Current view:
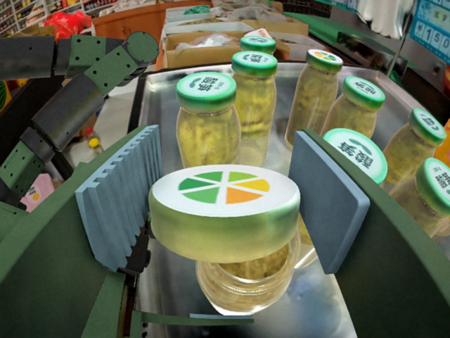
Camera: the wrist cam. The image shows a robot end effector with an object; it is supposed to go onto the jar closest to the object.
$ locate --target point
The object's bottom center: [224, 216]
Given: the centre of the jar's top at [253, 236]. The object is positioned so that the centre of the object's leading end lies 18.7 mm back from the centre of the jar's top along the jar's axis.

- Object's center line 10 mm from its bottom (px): [224, 190]
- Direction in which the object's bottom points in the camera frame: [0.01, 0.96, 0.28]
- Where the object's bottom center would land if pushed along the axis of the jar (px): [224, 236]
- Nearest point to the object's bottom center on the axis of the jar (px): [258, 216]
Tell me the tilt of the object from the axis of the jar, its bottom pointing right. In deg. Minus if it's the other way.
5
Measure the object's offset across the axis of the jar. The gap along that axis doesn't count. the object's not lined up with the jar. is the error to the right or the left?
to the left
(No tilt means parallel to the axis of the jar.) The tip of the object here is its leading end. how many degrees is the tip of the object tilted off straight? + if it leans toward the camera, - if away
+33°
